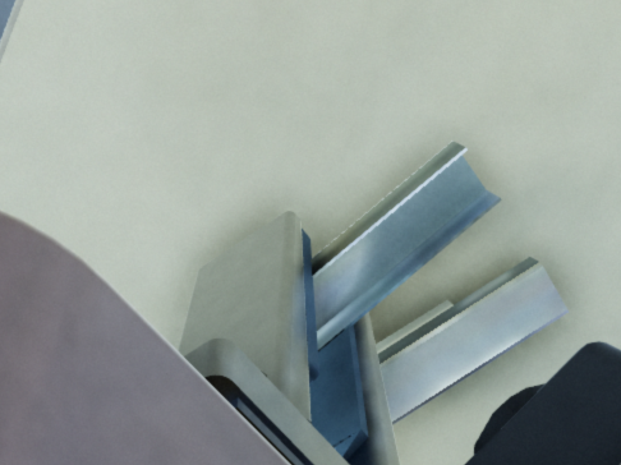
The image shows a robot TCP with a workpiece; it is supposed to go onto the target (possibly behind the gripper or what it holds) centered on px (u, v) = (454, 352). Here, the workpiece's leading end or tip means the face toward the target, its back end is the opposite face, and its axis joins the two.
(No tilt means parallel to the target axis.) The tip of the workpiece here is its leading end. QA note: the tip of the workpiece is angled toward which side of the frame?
Left
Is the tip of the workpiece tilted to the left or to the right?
The tip is tilted to the left.
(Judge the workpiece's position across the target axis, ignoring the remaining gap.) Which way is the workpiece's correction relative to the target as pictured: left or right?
Right
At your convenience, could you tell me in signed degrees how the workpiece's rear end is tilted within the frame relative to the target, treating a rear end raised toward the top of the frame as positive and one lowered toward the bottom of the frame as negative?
-8°
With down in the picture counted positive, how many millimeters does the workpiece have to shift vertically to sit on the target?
22.9 mm
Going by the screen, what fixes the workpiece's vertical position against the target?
Bring it lower
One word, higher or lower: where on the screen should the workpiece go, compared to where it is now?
lower
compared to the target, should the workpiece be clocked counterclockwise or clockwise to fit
clockwise
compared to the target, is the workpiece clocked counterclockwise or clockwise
counterclockwise
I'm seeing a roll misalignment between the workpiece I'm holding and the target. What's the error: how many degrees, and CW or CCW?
7° CCW
